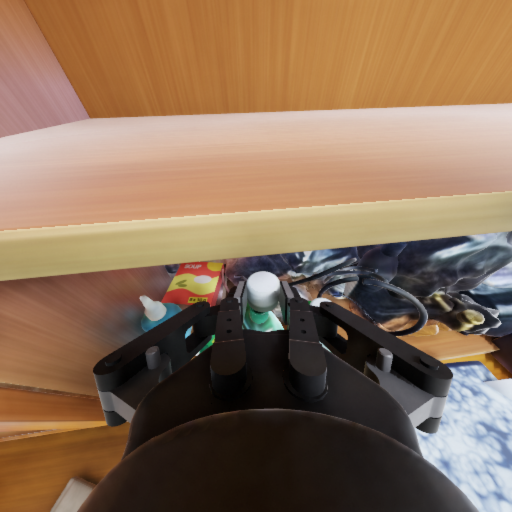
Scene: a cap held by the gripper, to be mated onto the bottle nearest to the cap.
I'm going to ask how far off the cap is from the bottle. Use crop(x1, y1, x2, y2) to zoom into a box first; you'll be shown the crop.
crop(200, 260, 300, 360)
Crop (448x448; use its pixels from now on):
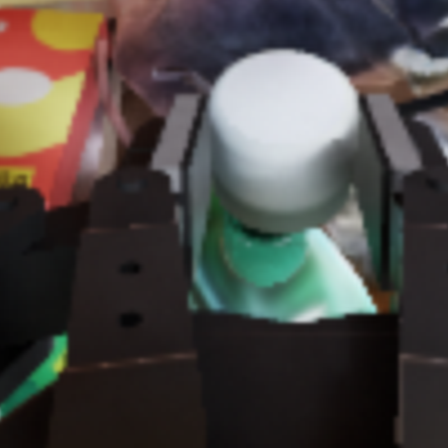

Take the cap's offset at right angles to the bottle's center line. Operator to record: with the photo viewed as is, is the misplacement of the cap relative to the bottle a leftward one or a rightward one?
Rightward

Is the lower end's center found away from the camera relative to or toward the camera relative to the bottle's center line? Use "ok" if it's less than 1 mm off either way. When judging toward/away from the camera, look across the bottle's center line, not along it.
toward

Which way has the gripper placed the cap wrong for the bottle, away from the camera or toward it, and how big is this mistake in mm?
Toward the camera, 7.2 mm.

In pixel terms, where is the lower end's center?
(282, 172)

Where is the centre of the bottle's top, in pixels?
(265, 206)

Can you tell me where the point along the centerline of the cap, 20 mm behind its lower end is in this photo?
(282, 109)

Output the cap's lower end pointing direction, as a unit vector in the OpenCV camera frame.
[0.02, 0.79, 0.61]

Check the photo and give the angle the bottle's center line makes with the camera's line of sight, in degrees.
28 deg

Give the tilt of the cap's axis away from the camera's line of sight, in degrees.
38 deg

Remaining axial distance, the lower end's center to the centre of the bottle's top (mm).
29.2 mm

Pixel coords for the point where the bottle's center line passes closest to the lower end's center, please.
(264, 144)

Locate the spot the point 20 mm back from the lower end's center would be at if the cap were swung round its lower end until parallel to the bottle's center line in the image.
(283, 120)

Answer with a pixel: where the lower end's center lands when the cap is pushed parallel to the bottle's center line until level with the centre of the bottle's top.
(280, 233)
